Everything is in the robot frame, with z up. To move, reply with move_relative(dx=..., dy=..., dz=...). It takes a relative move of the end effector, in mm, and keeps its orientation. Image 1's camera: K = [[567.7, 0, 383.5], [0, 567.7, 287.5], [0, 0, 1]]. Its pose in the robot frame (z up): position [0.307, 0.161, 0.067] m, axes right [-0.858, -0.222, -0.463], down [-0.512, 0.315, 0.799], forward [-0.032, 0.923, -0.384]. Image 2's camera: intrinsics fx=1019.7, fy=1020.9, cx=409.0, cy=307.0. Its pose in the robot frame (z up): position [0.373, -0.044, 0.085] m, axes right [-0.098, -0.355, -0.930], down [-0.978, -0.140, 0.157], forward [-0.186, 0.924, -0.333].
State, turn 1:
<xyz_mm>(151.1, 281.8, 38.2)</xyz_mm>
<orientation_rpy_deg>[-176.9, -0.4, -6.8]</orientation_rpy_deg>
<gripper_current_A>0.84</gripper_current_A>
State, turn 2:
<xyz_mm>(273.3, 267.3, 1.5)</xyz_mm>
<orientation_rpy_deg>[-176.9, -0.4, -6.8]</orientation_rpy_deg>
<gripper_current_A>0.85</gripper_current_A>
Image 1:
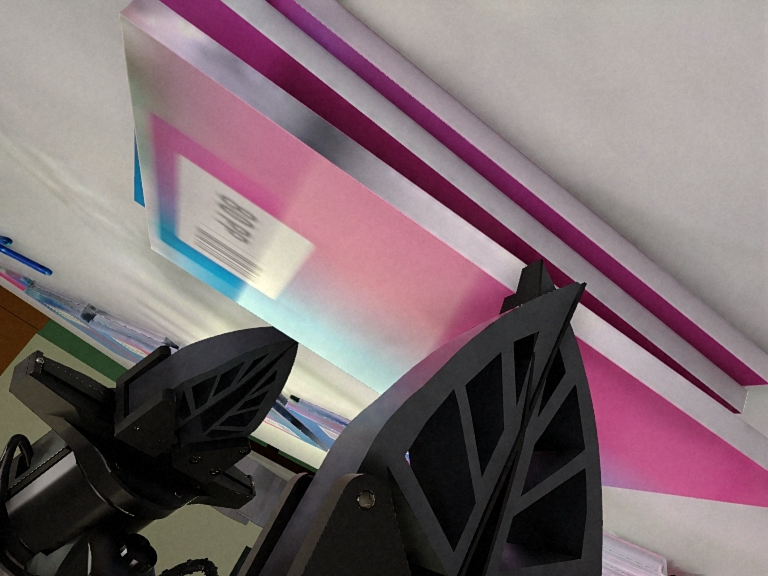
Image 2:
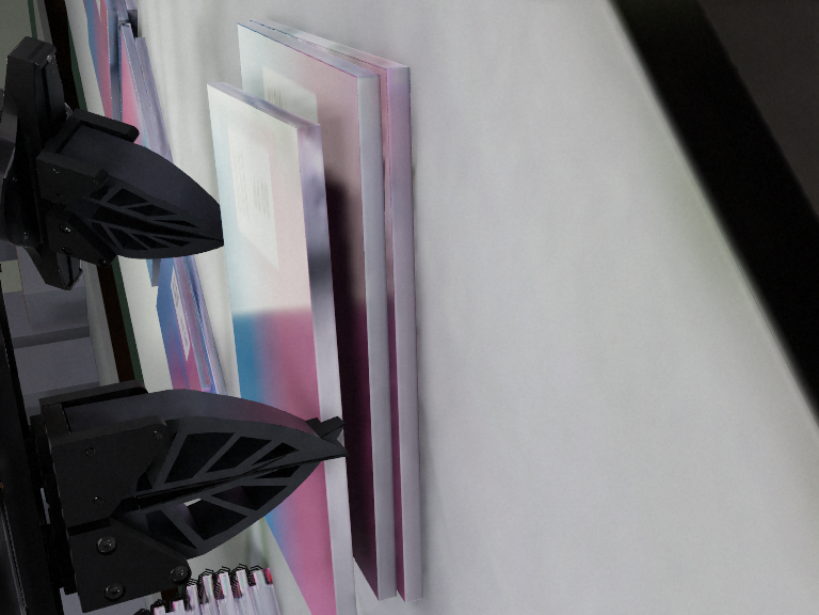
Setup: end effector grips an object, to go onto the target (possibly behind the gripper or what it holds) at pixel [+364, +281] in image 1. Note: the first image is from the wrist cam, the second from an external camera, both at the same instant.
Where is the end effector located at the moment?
(273.3, 267.3, 1.5)

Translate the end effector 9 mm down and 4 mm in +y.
move_relative(dx=0.0, dy=4.0, dz=-9.0)

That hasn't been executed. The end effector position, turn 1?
(151.1, 281.8, 38.2)

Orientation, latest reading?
[-176.9, -0.4, -6.8]

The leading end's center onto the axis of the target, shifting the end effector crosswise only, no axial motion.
move_relative(dx=20.7, dy=16.5, dz=0.0)
